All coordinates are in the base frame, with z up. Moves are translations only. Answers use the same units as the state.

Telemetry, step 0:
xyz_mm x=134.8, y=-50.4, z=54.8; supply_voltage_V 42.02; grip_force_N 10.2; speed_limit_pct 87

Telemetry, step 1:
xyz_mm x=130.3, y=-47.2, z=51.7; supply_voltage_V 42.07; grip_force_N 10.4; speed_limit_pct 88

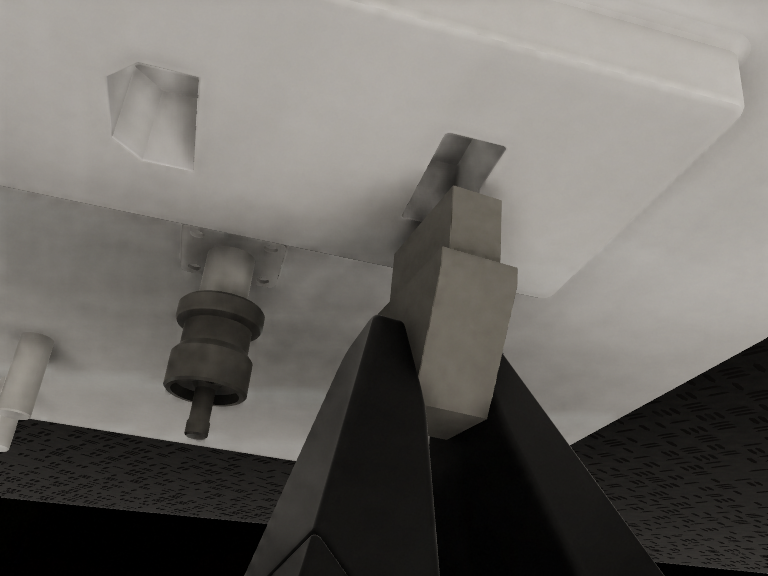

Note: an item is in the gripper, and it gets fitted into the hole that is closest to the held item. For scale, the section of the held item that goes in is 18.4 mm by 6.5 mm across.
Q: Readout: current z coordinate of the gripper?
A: 51.7 mm

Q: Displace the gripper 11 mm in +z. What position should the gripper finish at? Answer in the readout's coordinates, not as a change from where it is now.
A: x=130.3, y=-47.2, z=62.7

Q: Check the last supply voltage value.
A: 42.07 V

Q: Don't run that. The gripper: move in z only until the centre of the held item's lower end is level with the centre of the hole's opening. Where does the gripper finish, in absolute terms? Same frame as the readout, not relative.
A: x=130.3, y=-47.2, z=47.3
